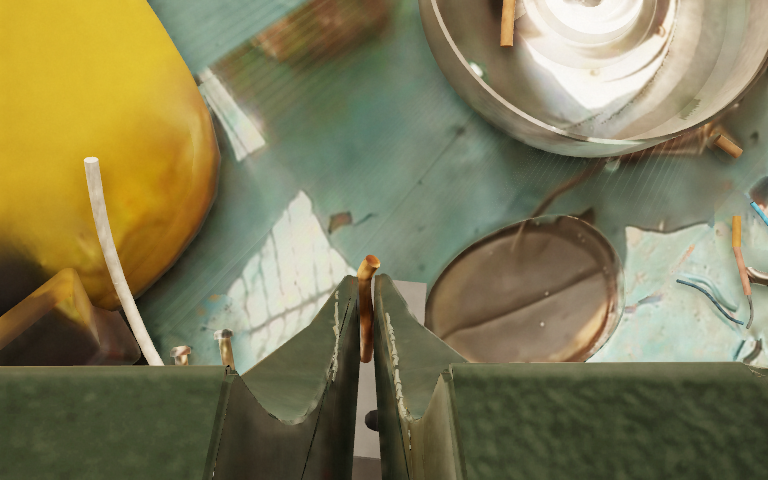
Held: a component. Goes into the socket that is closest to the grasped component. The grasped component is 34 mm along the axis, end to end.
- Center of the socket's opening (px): (378, 420)
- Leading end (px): (365, 358)
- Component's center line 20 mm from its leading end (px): (365, 302)
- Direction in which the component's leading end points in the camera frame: [-0.02, 0.76, 0.64]
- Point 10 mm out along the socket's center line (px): (379, 398)
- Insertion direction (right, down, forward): [-0.04, 0.75, 0.66]
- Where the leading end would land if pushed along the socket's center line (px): (363, 411)
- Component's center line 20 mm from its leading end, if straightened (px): (367, 303)

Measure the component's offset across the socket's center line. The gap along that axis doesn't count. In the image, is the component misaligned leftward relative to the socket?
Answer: Yes

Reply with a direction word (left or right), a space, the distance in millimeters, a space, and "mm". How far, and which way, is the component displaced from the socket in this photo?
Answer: left 4 mm

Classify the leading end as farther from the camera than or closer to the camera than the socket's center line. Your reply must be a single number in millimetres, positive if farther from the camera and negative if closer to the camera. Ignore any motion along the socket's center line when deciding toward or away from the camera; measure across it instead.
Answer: +3

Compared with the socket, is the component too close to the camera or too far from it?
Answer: Too far

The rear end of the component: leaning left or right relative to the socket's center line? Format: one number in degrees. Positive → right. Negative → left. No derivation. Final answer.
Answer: -1
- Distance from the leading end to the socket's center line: 5 mm
